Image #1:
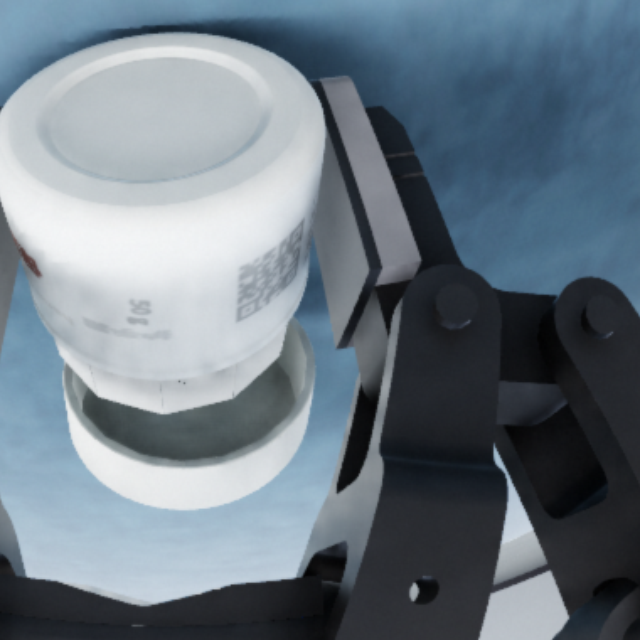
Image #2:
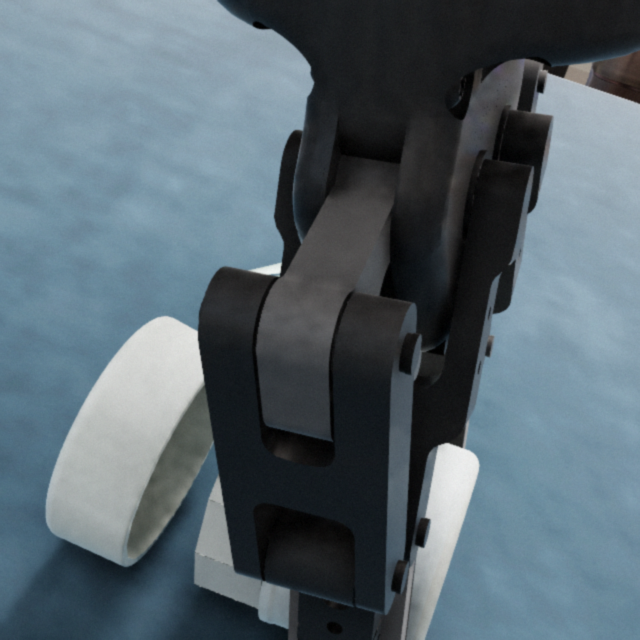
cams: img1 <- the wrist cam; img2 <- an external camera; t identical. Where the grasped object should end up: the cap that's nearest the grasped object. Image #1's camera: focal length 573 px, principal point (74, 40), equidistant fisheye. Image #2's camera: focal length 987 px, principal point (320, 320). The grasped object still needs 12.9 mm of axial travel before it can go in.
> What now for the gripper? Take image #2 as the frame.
Swing the grasped object's tail end 6° down in the image and 5° farther from the camera, pivoting on its leading end. Shift the grasped object 4.9 mm closer to the camera. Then slide it straight in.
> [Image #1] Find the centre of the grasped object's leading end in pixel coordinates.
(172, 308)
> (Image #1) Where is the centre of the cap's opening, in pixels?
(189, 362)
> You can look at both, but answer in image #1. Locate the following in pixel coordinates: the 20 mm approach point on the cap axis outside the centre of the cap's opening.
(188, 295)
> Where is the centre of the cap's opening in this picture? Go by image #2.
(184, 458)
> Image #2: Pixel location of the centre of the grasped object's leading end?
(238, 487)
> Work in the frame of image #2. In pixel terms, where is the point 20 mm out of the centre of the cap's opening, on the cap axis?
(265, 499)
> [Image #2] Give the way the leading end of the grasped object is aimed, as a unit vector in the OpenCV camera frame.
[-0.93, -0.31, 0.18]
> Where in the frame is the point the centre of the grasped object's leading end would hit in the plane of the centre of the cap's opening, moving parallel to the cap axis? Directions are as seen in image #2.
(187, 461)
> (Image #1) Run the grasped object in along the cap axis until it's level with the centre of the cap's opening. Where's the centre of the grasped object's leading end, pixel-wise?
(173, 349)
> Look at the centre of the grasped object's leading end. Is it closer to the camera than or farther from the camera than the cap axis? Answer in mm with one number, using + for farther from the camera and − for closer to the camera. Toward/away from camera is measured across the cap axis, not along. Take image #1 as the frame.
+3.6
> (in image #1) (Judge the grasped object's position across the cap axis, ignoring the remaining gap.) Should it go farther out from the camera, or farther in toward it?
Farther in toward the camera, 3.6 mm.
